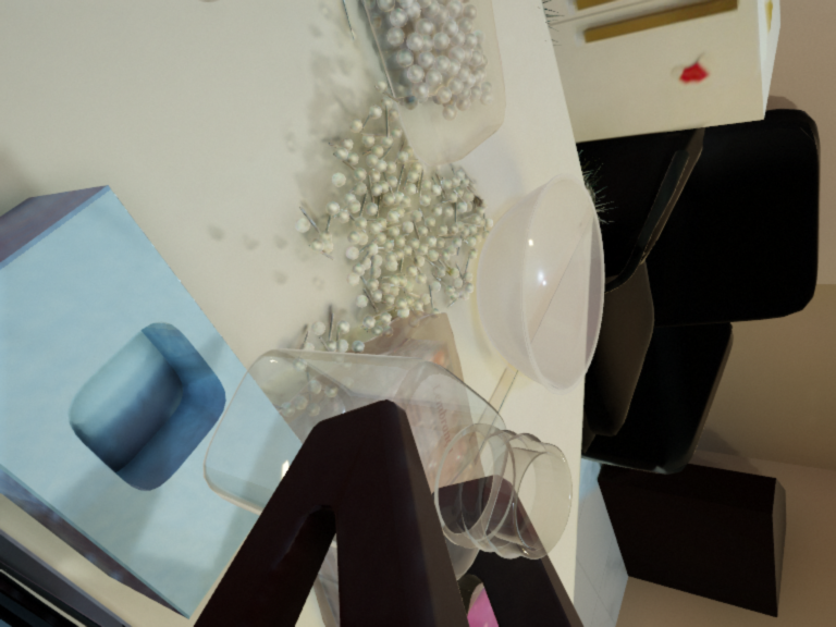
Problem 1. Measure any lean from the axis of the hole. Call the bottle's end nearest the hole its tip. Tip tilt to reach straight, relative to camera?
9° toward the camera.
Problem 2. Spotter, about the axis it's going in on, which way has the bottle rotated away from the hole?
Counterclockwise
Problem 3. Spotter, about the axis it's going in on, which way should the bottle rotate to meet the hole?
Clockwise
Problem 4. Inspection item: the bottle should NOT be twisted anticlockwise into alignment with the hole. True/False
True
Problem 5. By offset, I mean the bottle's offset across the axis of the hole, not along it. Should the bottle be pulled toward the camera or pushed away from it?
pulled
